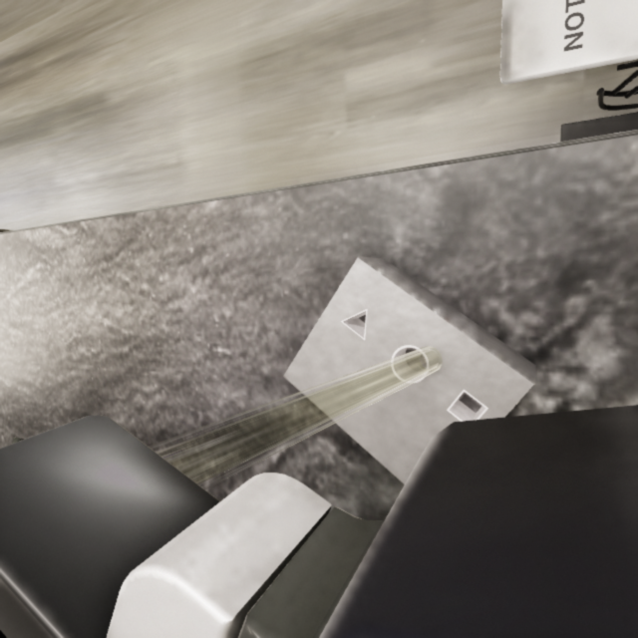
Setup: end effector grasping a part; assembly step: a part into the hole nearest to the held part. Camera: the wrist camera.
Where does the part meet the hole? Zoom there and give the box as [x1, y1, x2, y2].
[360, 290, 510, 440]
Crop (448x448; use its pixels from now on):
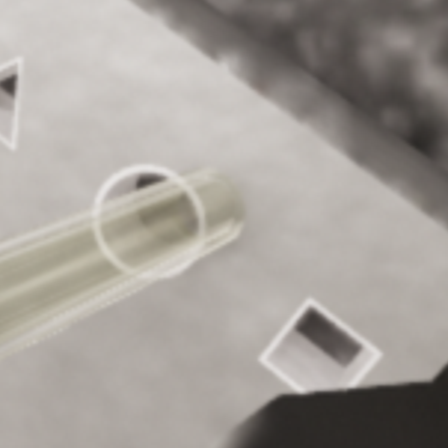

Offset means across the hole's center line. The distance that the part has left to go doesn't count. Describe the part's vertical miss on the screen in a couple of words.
Too far up

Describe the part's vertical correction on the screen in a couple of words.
Move it down

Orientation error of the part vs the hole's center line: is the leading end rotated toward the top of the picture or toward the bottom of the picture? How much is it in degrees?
0 degrees

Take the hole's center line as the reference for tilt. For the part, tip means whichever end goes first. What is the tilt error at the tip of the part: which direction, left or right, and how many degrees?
Right, 8°

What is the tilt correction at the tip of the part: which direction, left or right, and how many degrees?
Left, 8°
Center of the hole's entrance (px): (148, 222)
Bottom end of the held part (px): (207, 207)
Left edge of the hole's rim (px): (98, 217)
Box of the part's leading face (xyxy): [169, 167, 246, 246]
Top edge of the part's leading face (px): (208, 167)
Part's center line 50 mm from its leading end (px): (22, 288)
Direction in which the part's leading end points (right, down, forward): [0.58, -0.08, 0.81]
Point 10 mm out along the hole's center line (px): (127, 236)
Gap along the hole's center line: 1.5 mm
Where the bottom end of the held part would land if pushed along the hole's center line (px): (209, 205)
